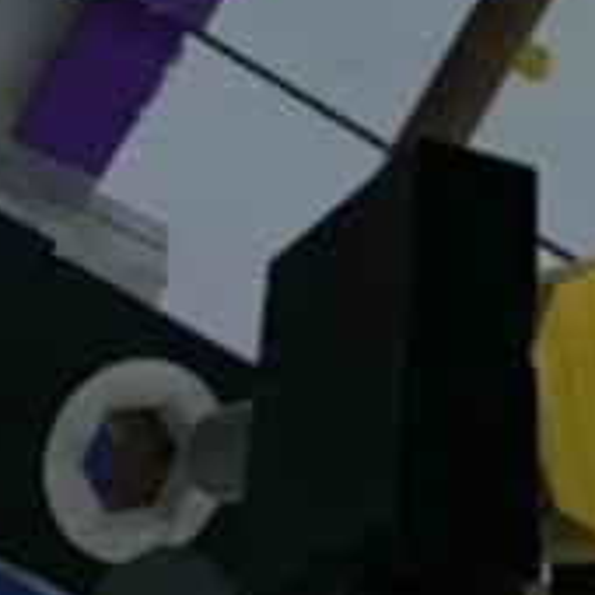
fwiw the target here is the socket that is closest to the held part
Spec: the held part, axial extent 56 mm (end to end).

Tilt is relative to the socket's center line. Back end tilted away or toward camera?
away
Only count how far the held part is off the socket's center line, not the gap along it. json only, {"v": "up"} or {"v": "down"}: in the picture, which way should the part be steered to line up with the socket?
{"v": "down"}
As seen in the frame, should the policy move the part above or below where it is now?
Below
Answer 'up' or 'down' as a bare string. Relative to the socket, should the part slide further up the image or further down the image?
down
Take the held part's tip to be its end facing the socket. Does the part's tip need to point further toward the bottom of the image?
No
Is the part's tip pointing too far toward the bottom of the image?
Yes
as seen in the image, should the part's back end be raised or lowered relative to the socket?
it should be lowered.
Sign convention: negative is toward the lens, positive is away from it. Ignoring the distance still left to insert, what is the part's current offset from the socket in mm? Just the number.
3
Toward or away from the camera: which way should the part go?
Toward the camera
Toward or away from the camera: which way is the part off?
Away from the camera
